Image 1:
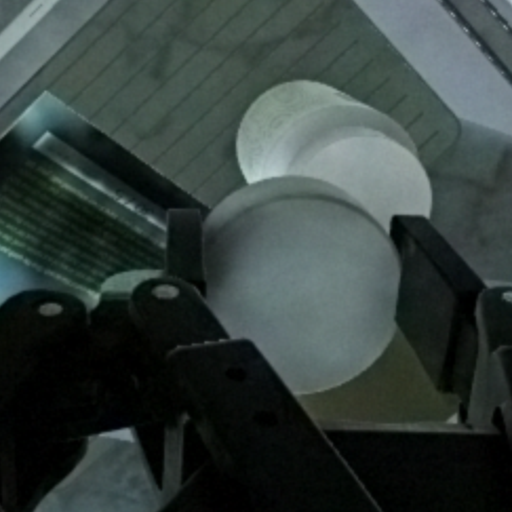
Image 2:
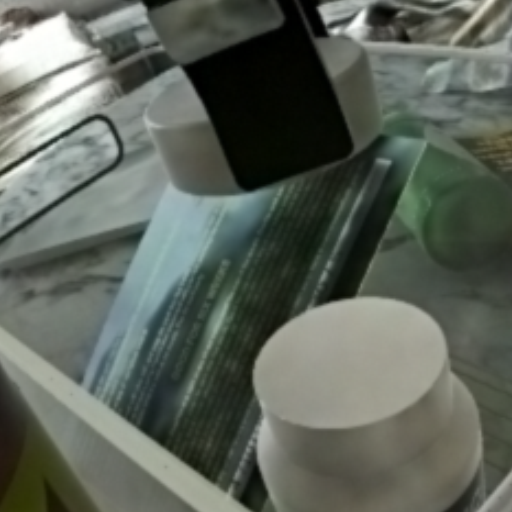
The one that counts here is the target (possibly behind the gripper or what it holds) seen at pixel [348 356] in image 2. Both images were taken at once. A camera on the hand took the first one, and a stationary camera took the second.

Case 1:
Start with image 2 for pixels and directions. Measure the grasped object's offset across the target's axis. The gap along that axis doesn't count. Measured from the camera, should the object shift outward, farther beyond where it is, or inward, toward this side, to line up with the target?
Inward
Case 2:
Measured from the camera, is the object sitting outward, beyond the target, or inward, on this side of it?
Outward
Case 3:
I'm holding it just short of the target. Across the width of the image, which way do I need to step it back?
To the right.
